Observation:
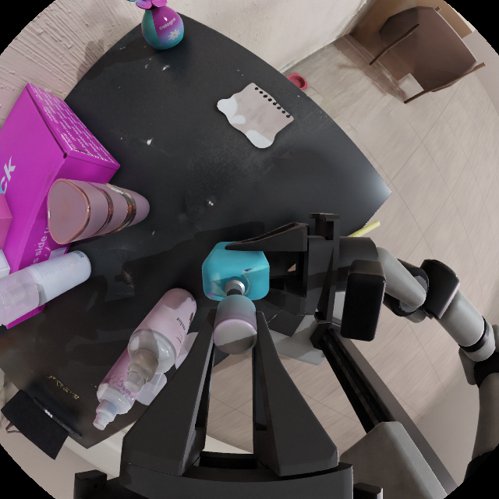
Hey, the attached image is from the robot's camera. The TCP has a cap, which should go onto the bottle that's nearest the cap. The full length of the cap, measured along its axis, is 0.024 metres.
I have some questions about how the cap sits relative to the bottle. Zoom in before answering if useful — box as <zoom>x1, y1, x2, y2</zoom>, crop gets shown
<zoom>200, 270, 300, 370</zoom>
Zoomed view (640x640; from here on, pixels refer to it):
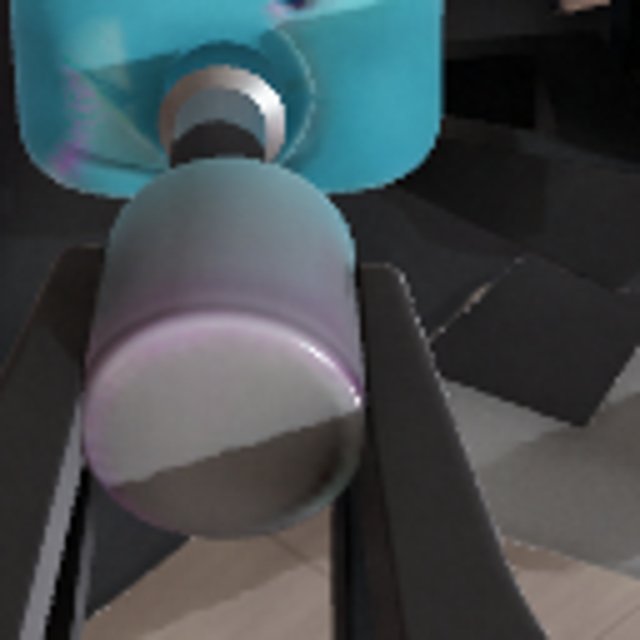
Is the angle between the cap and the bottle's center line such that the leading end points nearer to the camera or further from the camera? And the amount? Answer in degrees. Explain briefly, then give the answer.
If it were straight, the cap would be seen about 27° from end-on
It's seen about 31° from end-on
Its tail end leans 31 - 27 = 4° further from the camera, so its leading end points nearer to the camera
So: nearer, 4°
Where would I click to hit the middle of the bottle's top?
(218, 165)
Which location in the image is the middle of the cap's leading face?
(230, 266)
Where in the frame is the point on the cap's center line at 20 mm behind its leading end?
(222, 403)
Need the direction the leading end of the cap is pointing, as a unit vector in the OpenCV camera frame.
[-0.02, -0.25, 0.97]
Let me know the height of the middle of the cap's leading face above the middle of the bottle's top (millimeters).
24.2 mm
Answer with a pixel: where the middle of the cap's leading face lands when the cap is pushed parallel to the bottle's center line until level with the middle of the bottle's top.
(234, 159)
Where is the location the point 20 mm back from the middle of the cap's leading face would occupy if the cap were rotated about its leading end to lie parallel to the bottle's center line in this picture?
(226, 389)
